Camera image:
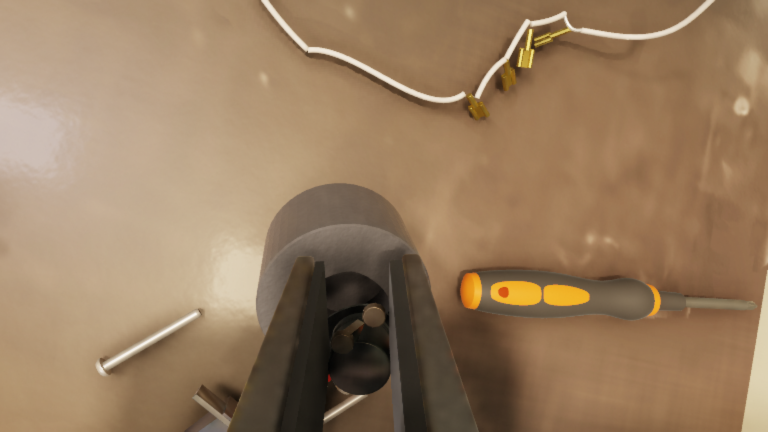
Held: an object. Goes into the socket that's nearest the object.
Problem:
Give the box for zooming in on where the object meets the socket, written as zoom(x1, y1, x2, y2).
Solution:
zoom(220, 212, 440, 432)
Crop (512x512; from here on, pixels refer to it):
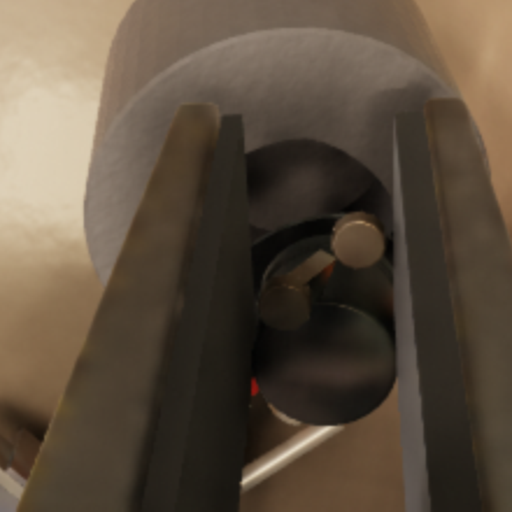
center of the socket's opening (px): (293, 216)
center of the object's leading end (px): (331, 293)
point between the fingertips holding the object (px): (325, 227)
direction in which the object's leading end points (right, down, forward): [0.00, -0.29, 0.96]
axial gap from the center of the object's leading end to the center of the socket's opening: 12.6 mm
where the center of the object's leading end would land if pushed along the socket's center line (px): (320, 231)
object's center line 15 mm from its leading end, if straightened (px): (348, 384)
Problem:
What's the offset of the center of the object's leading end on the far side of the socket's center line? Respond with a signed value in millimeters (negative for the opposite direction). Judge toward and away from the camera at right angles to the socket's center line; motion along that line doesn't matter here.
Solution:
3.0
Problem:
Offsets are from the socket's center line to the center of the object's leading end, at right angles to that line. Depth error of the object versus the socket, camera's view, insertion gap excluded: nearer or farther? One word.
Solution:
farther
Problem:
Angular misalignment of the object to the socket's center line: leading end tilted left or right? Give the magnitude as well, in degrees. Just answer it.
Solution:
8° right
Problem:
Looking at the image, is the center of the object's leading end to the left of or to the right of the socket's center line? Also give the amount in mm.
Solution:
2.9 mm right
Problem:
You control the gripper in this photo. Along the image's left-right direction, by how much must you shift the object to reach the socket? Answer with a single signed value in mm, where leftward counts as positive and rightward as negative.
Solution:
+2.9 mm
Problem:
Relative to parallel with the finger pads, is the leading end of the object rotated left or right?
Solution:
right
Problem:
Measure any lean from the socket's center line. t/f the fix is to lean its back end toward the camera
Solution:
false
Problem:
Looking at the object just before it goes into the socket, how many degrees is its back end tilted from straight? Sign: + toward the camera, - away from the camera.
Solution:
+8°
